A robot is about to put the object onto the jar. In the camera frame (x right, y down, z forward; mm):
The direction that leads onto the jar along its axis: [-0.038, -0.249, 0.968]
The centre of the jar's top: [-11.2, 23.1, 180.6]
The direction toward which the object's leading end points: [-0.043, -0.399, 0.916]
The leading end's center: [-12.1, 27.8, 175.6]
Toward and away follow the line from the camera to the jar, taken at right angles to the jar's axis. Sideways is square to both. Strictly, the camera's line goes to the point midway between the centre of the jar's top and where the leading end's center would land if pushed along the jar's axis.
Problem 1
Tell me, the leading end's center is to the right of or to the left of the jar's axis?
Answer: left

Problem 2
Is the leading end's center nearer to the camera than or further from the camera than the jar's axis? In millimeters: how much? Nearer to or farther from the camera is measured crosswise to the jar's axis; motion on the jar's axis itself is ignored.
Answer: further, 3.4 mm

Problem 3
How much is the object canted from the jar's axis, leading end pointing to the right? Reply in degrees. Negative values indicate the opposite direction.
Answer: -1

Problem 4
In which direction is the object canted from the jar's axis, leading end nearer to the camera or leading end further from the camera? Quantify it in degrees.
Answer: nearer, 9°
